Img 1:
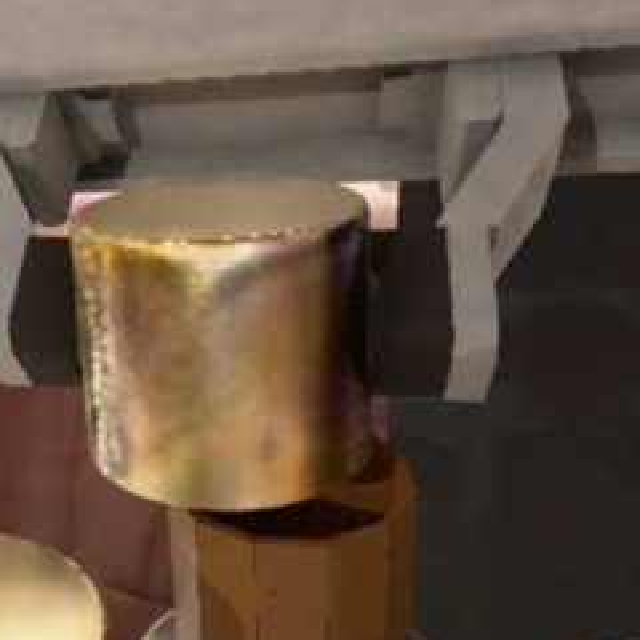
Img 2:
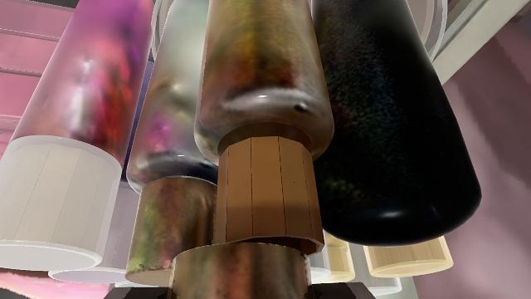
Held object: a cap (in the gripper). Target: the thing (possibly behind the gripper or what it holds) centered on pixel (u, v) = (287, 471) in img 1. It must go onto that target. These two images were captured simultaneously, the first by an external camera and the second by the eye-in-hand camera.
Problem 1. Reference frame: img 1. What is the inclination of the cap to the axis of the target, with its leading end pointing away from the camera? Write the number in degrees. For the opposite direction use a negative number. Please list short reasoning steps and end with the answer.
If it were straight, the cap would be seen about 59° from end-on
It's seen about 62° from end-on
Its tail end leans 62 - 59 = 3° away from the camera, so its leading end points toward the camera
So: -3
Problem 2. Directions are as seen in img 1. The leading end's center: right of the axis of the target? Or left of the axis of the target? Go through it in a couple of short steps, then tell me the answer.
Leading end at [226, 437], target at [287, 471]
Gap along the axis ≈ 3.7 mm
Pushed straight on, it lands at [226, 458]
Its miss has a component of 60.4 px left
Scale that way ≈ 7.08 px/mm
Offset = 60.4 / 7.08 = 8.5 mm
So: left
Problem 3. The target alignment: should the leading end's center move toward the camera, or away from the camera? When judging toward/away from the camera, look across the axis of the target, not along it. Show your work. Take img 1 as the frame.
Img 1: leading end at [226, 437], target at [287, 471]
Img 2: leading end at [242, 263], target at [270, 251]
Let g be the gap along the axis, d the offset away from img 1's camera, and s the offset to the right in img 1
s ≈ -8.5 mm
In img 1 it looks 4.4 mm out along the axis: 0.84 g + 0.54 d + 0.02 s = 4.4
In img 2 it looks 2.9 mm out along the axis: 0.97 g - 0.23 d = 2.9
Solving: g = 3.7 mm, d = 2.8 mm
So: toward
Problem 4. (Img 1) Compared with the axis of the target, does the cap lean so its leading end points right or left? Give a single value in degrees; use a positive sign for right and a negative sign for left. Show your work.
Leading end at [226, 437]
30 mm back along its center line: [217, 237]
If it were straight, that would be at [221, 240]
The difference has a component of 4.4 px left
At about 7.59 px/mm, that's 4.4 / 7.59 = 0.6 mm
Its tail end leans asin(0.6 / 30) = 1° that way, so its leading end points right
So: 1
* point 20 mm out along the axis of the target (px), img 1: [287, 342]
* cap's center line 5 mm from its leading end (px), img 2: [241, 281]
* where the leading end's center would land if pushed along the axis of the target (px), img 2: [242, 250]
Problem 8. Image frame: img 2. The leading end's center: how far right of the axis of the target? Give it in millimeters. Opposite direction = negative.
-8.6
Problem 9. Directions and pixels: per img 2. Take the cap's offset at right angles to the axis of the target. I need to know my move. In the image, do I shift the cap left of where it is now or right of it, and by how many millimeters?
Right of it, 8.6 mm
